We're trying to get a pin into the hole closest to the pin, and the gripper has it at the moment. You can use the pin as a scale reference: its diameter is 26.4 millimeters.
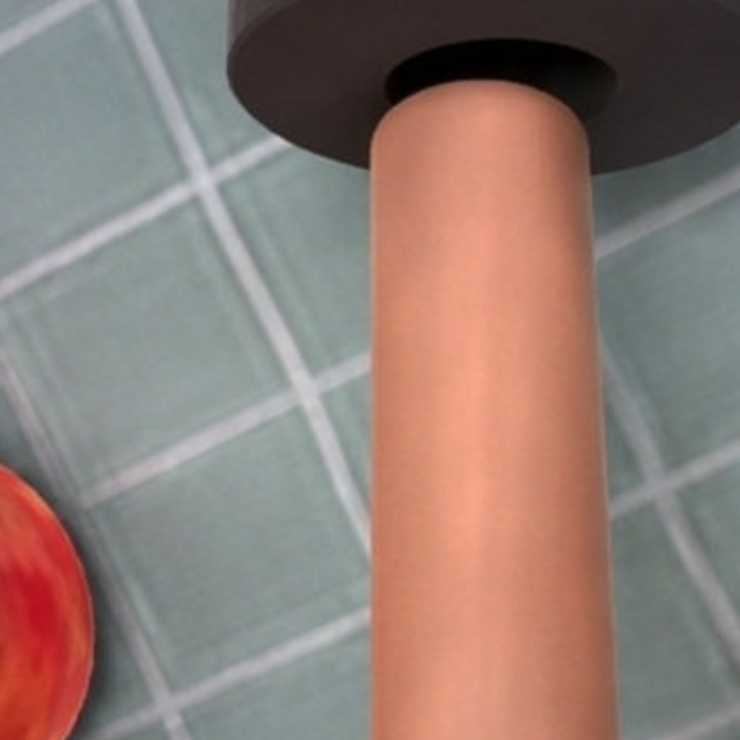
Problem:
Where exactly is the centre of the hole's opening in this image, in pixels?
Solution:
(502, 90)
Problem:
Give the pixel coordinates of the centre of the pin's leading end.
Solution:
(478, 126)
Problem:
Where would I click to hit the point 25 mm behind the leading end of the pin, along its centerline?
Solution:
(484, 313)
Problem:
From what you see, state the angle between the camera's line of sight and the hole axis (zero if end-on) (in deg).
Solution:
66.4
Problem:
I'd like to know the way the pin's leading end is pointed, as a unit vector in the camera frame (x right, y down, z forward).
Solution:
[-0.03, -0.93, 0.36]
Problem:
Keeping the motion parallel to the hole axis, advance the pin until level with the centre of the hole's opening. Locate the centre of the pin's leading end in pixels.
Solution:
(478, 105)
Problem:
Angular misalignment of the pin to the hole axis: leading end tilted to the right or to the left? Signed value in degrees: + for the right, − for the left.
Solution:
-1.0
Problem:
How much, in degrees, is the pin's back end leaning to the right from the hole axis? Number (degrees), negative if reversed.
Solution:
1.0
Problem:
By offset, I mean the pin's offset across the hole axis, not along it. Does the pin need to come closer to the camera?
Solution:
Yes.
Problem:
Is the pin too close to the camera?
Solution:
No.
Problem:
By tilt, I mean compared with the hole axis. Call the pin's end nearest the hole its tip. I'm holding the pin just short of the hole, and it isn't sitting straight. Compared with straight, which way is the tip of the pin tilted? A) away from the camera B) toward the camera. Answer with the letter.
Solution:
A
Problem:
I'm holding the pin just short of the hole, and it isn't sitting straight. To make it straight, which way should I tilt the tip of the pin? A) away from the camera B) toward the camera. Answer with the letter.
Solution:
B
